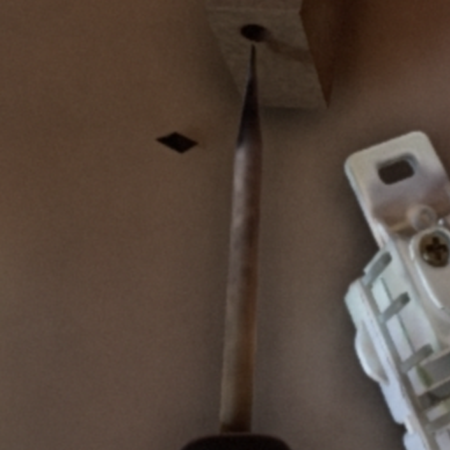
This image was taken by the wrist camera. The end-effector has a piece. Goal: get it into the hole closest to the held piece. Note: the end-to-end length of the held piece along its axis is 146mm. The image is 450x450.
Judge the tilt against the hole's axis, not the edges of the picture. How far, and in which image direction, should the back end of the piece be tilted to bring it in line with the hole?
9° to the left

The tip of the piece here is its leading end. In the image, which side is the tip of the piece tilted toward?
Left

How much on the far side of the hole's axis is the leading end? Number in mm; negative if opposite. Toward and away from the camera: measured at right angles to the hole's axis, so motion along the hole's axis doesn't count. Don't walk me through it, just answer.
2.0

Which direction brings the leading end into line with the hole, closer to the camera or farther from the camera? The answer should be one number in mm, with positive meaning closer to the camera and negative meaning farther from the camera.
2.0
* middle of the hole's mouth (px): (256, 33)
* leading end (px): (253, 49)
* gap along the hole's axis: 2.3 mm
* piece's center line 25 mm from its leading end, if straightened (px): (224, 175)
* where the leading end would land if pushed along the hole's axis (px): (256, 38)
